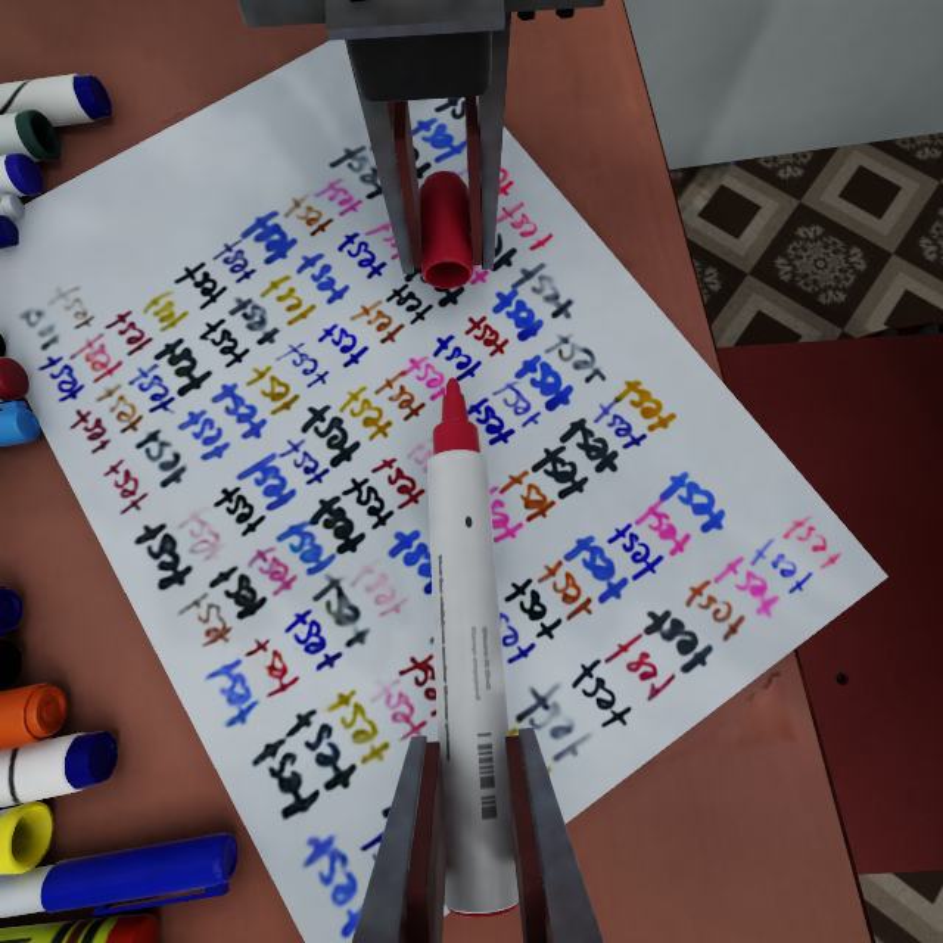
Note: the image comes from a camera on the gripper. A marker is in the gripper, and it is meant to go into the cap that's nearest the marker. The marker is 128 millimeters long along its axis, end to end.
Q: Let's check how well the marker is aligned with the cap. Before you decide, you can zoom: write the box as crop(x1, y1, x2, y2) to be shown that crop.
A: crop(260, 250, 600, 590)
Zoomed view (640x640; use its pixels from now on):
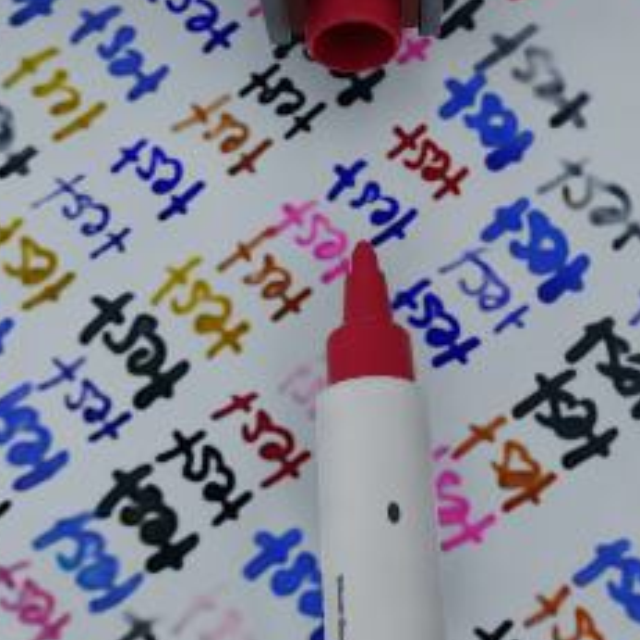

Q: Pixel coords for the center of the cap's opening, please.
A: (354, 46)

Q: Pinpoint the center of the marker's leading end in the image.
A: (362, 239)

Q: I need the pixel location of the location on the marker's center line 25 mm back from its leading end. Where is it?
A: (371, 386)

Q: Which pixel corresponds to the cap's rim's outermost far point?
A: (355, 69)

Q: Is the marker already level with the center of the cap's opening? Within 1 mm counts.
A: No

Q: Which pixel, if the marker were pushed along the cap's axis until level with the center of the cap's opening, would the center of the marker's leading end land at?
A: (353, 31)

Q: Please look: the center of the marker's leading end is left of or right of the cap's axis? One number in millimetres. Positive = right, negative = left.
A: 0

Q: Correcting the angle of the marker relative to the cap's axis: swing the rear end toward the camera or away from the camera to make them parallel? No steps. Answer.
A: Away

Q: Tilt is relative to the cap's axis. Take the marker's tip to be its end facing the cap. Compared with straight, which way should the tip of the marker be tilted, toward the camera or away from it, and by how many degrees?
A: Toward the camera, 8.0°

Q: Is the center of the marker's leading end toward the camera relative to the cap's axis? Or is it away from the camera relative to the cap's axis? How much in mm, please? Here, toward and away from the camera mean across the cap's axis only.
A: 4 mm toward

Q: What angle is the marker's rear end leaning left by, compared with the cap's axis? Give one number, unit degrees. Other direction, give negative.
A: -0.6
